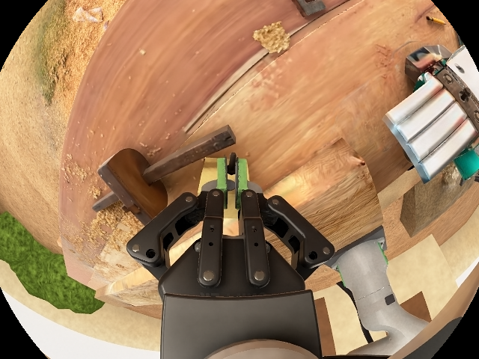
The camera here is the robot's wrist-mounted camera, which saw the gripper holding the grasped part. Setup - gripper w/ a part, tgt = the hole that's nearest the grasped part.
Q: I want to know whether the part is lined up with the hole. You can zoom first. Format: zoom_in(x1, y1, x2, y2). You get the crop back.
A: zoom_in(170, 110, 270, 210)
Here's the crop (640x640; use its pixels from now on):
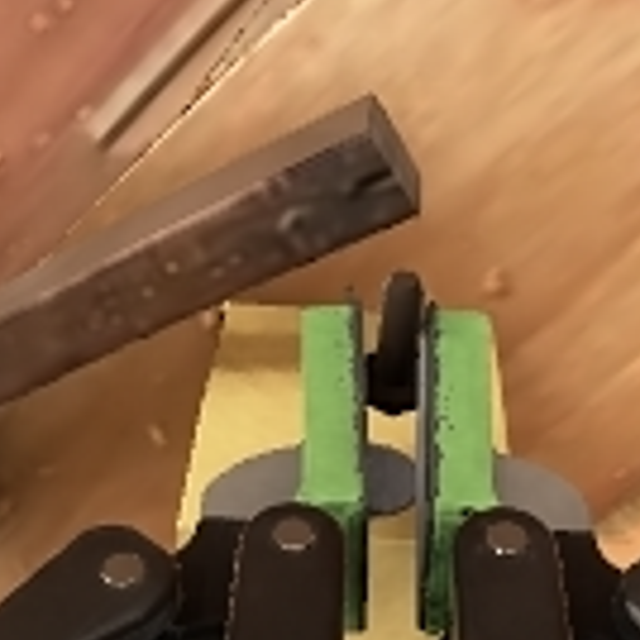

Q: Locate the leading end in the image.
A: (391, 396)

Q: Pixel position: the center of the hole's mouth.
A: (365, 478)

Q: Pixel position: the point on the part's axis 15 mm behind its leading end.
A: (400, 320)

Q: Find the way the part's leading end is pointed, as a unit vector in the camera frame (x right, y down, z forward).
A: [-0.11, 0.66, 0.75]

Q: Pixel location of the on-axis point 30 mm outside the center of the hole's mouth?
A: (381, 319)

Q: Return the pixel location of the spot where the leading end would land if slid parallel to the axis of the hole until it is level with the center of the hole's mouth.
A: (380, 498)

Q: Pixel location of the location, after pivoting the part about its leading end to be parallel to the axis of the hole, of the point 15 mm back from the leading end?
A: (401, 309)

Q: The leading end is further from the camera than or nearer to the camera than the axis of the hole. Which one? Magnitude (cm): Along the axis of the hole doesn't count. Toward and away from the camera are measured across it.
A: 0.4 cm nearer

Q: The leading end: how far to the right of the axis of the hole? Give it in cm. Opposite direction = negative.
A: 0.3

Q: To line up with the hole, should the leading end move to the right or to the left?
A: left

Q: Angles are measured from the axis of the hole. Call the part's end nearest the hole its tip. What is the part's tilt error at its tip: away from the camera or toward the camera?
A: The tip is off by 9.7° away from the camera.

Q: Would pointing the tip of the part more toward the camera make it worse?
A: No
